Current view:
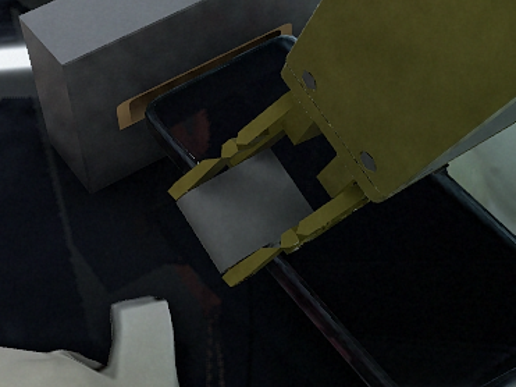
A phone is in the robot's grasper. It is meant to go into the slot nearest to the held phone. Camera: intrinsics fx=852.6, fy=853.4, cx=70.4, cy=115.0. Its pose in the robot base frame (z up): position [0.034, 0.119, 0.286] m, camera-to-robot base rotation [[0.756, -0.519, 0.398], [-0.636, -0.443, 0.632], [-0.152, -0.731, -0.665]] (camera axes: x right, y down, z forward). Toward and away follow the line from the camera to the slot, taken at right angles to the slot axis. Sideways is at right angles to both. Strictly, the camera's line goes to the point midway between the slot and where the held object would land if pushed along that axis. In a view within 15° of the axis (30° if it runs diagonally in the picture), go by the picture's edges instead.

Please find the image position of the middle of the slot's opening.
(207, 74)
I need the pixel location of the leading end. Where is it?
(214, 74)
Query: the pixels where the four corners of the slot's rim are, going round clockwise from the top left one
(128, 101), (281, 27), (280, 49), (131, 123)
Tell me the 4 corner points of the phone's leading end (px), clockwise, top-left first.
(144, 101), (280, 31), (279, 49), (147, 118)
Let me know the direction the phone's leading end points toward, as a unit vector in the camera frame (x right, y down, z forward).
[-0.47, -0.61, 0.64]
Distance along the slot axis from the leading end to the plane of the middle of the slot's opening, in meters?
0.0019 m
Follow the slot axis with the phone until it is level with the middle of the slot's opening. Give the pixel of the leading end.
(211, 72)
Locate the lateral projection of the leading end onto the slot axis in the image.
(210, 76)
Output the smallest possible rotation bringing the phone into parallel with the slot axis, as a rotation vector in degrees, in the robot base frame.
[-5, 1, 0]
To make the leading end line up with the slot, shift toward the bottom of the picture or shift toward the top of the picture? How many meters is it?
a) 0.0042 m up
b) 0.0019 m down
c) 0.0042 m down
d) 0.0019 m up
b
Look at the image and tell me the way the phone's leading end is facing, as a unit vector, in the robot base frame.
[0.22, 0.97, 0.09]
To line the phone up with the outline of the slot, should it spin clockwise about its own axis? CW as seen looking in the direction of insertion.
yes
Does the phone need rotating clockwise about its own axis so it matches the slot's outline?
yes
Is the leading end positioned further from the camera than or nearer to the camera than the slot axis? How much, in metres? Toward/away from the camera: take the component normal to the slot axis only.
0.0010 m further
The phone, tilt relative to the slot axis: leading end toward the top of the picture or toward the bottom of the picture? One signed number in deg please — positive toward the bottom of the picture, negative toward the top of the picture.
-3
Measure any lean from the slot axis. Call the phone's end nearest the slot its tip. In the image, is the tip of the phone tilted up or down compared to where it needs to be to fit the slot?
up
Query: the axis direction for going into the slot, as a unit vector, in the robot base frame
[0.22, 0.98, 0.00]
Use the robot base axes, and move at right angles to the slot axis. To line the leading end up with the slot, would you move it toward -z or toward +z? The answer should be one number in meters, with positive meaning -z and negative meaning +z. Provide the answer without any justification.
0.0002
